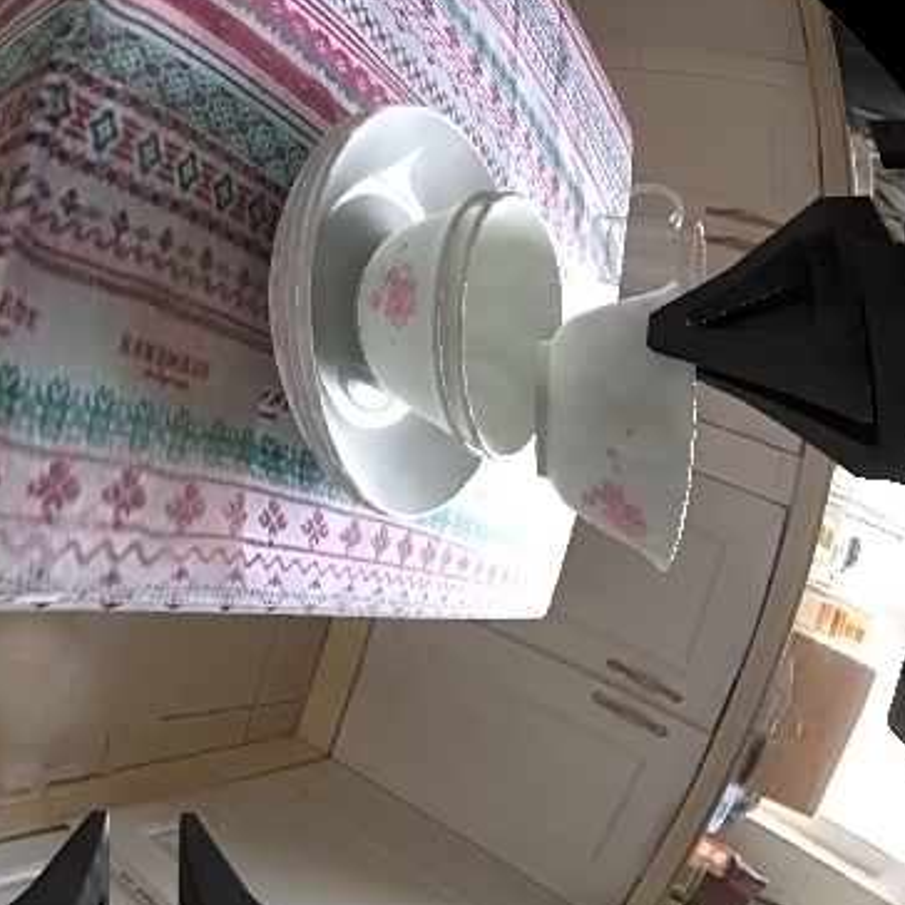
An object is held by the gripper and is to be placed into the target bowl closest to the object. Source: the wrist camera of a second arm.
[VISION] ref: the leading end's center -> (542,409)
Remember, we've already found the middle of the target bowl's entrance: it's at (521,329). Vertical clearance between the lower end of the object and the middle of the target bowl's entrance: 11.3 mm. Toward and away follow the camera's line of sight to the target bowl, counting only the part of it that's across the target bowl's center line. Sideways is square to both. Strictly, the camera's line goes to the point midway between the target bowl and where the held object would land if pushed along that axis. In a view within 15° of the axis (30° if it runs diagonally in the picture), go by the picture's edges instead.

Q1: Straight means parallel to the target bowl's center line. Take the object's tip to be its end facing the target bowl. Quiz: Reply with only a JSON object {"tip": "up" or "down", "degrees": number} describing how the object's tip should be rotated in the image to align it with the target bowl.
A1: {"tip": "up", "degrees": 6.0}
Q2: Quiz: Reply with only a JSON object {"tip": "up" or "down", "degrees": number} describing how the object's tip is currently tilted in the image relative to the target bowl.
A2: {"tip": "down", "degrees": 6.0}
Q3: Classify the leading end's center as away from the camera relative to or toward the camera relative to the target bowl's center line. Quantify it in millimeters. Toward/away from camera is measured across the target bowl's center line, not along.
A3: Unclear from this view: probably between 2.0 mm toward and 9.0 mm away. A closer look or another angle would help.
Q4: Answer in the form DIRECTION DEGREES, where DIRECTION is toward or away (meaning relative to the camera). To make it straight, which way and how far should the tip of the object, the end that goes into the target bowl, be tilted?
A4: away 14.3
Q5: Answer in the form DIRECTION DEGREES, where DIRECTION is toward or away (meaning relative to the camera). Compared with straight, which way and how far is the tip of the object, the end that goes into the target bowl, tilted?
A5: toward 14.3
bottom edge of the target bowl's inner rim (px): (508,455)
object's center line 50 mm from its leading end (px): (666,425)
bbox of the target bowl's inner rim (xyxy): [463, 201, 562, 455]
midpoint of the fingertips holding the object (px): (651,338)
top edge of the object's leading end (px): (541,340)
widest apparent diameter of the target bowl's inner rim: 254 px
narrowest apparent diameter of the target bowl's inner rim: 98 px
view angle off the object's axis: 84.5°
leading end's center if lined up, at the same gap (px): (548,333)
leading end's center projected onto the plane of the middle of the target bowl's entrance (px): (515,403)
